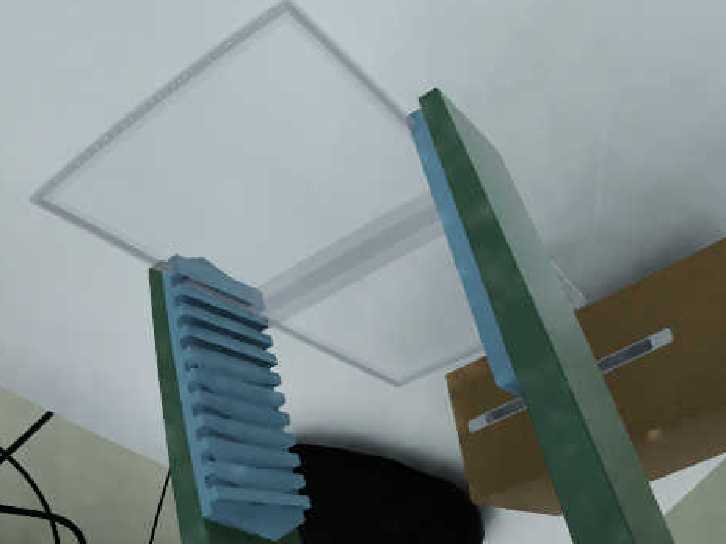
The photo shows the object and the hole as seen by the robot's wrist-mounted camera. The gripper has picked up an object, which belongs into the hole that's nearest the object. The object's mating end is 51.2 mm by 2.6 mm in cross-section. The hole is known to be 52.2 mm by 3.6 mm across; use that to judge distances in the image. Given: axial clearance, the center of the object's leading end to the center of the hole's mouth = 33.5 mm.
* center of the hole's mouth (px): (564, 383)
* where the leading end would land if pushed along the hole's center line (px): (556, 376)
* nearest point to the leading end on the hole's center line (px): (496, 353)
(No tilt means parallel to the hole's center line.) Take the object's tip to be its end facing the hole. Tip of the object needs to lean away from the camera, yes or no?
No
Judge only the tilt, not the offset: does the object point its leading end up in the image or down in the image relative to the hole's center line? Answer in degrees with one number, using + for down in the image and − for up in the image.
6
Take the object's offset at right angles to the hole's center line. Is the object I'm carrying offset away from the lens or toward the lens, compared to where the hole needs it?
It's offset away from the lens.
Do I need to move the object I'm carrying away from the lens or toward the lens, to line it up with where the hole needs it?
I need to move it toward the lens.
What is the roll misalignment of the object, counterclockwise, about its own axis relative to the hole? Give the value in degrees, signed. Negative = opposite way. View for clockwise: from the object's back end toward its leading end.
2
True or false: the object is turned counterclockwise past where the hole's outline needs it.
True
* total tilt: 8°
